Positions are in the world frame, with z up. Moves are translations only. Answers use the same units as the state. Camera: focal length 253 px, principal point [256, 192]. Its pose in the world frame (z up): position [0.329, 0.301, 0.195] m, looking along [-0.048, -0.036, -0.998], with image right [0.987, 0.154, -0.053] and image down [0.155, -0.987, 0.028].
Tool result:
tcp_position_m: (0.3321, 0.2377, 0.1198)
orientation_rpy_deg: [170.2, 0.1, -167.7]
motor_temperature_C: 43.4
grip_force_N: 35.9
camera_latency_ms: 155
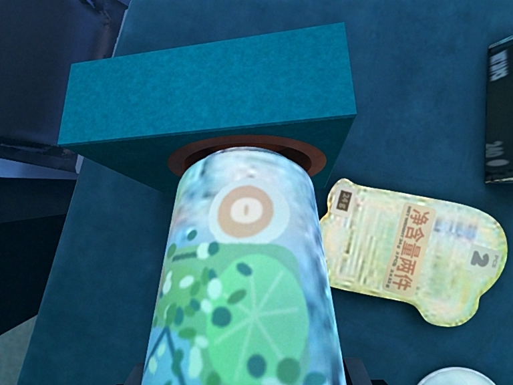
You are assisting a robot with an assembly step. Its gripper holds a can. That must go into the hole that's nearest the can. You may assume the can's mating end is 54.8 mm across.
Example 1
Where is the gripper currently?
(0.3321, 0.2377, 0.1198)
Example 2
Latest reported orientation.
[170.2, 0.1, -167.7]
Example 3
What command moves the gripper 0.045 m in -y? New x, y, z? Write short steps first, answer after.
Now at (0.3321, 0.2377, 0.1198)
Move by (0.0000, -0.0450, 0.0000)
x: 0.3321 + 0.0000 = 0.3321
y: 0.2377 - 0.0450 = 0.1927
z: 0.1198 + 0.0000 = 0.1198
Answer: (0.3321, 0.1927, 0.1198)
